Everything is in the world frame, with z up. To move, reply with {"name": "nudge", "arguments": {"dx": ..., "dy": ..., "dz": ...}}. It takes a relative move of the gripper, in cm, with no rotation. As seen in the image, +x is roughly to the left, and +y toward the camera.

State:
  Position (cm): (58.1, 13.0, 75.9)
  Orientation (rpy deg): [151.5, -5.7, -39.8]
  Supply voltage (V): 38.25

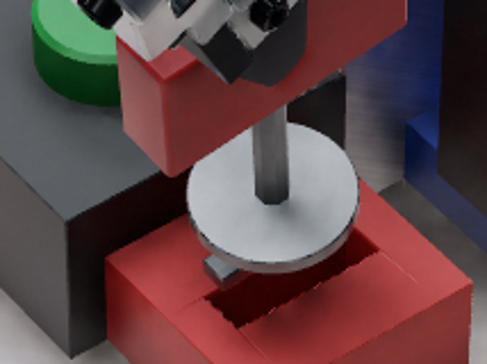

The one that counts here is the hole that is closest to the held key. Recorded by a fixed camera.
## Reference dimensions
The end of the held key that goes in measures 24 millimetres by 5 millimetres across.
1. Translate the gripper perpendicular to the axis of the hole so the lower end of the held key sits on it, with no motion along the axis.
{"name": "nudge", "arguments": {"dx": -0.3, "dy": 0.1, "dz": 0.0}}
